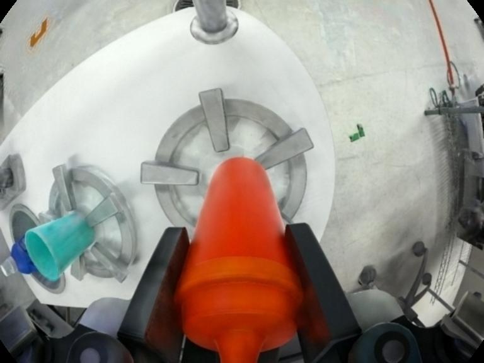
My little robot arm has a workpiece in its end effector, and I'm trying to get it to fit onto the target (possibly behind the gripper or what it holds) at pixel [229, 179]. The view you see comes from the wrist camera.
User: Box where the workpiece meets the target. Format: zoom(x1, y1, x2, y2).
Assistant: zoom(80, 73, 370, 363)
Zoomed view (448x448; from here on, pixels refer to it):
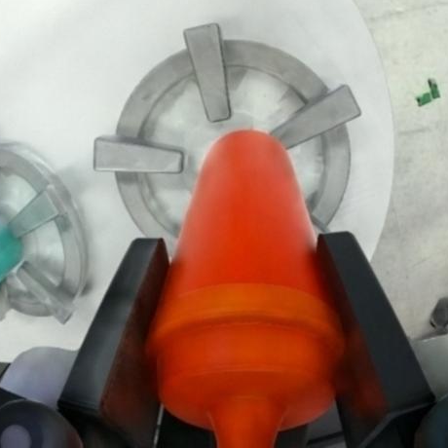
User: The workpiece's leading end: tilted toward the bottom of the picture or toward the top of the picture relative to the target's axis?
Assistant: up
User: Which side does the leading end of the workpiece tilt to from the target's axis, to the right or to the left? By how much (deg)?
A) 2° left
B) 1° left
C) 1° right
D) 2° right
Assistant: D
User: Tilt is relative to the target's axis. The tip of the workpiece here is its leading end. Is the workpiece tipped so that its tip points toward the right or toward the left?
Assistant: Its tip points toward the right.
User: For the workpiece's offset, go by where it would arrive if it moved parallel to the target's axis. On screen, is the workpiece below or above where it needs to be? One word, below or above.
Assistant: above
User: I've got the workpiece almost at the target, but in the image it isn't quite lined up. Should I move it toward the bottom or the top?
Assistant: bottom
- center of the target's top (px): (230, 164)
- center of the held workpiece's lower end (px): (247, 171)
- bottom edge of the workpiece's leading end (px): (247, 209)
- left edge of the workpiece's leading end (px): (203, 171)
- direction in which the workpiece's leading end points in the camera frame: [-0.01, -0.40, 0.92]
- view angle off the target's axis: 10°
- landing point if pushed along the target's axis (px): (245, 157)
